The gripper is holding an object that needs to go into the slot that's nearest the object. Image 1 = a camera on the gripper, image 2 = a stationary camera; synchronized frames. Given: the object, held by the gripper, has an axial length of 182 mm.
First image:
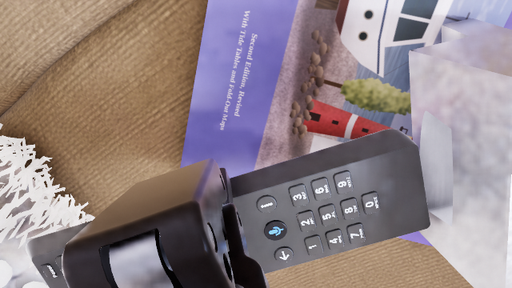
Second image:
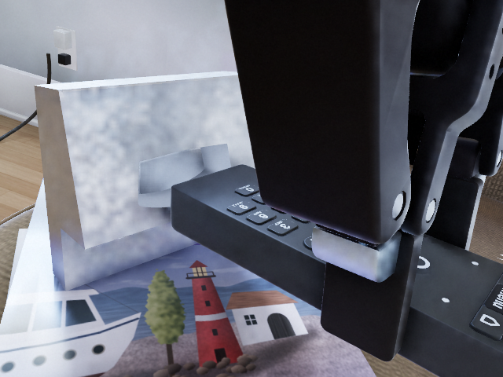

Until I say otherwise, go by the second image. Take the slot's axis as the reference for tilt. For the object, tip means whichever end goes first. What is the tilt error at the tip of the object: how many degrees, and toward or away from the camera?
8° toward the camera
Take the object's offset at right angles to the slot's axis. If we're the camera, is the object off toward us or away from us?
away from us
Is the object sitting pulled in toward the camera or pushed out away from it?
Pushed out away from the camera, 10.7 mm.
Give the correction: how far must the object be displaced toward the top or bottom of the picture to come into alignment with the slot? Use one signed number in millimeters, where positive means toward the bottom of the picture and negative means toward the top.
-4.8 mm
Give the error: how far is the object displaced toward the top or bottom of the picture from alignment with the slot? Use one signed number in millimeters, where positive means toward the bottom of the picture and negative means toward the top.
+4.8 mm
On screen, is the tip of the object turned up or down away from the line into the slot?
up
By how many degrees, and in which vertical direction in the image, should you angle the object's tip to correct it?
2° down
